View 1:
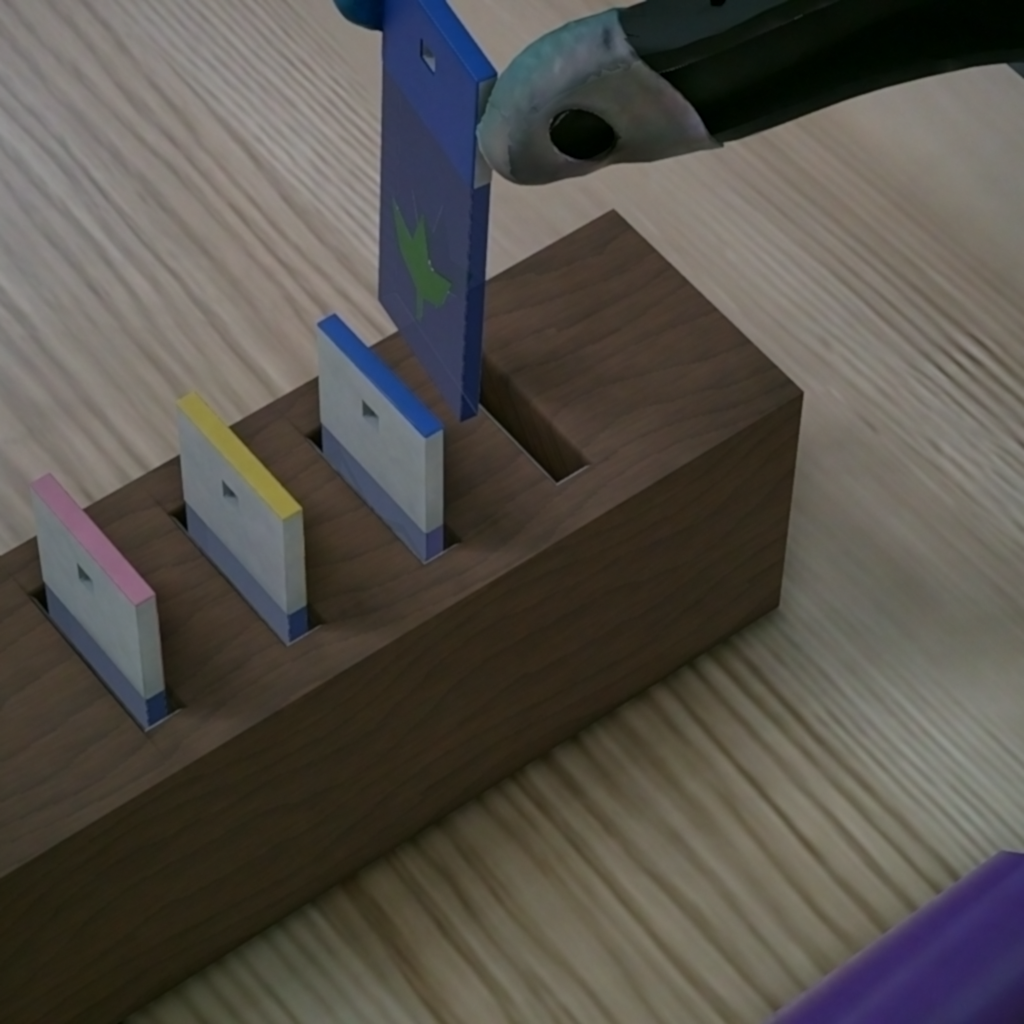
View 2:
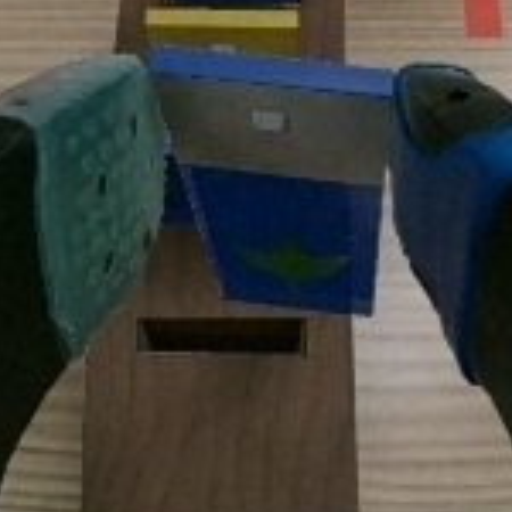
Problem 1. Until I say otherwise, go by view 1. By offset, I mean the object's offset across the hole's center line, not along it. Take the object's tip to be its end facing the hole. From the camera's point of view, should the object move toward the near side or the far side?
Toward the near side.
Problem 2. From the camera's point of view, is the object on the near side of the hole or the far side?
The far side.
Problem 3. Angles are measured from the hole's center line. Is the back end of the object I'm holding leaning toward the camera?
Yes.
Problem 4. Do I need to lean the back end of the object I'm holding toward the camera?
No.
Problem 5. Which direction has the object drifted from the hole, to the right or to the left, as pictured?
It has drifted to the left.
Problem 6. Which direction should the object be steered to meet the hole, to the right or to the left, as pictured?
It should be steered to the right.
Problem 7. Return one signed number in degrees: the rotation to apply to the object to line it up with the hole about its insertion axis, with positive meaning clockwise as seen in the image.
-8.0
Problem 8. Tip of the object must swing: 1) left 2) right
2
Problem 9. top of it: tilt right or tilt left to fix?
left
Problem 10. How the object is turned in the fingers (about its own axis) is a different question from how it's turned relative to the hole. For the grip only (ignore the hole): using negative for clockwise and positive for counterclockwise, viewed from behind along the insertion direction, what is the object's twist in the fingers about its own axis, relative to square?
-6.7°
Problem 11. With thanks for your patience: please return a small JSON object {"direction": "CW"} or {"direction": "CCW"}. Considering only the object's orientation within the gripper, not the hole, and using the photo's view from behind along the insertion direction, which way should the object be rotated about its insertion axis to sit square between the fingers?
{"direction": "CCW"}
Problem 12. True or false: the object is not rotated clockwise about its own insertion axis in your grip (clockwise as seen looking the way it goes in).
False
